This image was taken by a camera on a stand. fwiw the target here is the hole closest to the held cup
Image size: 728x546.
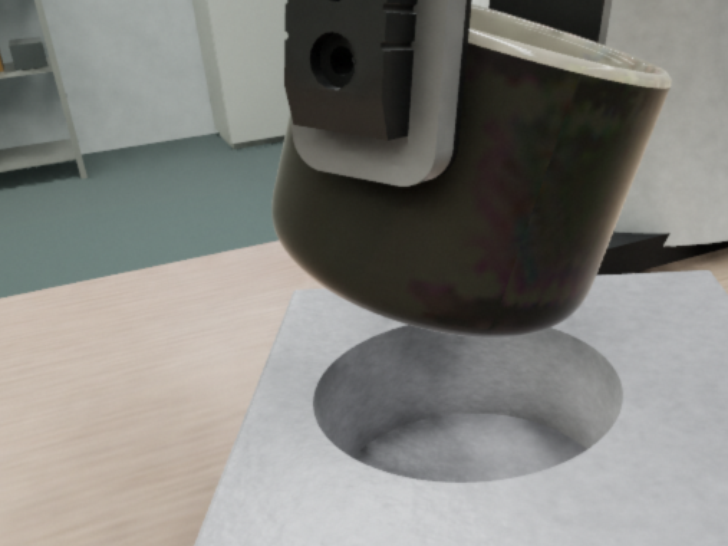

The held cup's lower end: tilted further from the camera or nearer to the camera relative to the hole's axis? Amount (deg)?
0.8° nearer
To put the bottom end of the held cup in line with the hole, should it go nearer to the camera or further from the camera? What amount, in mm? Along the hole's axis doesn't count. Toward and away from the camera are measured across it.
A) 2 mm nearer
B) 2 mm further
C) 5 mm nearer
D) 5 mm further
B
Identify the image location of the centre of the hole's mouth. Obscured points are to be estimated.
x=465, y=385
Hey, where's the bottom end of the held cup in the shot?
x=422, y=271
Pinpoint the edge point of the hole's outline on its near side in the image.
x=474, y=483
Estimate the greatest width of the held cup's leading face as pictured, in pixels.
286
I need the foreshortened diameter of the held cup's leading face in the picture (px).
107
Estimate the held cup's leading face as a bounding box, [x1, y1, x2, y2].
[282, 214, 558, 344]
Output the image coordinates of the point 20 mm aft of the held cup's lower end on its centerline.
x=453, y=167
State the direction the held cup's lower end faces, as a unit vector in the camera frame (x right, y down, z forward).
[-0.26, 0.87, 0.42]
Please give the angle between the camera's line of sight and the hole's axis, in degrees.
58.0
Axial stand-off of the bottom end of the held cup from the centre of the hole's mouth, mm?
26 mm
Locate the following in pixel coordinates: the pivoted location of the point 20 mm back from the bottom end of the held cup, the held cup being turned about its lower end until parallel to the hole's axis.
x=415, y=164
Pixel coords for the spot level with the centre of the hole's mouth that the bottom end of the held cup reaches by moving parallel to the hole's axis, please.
x=430, y=393
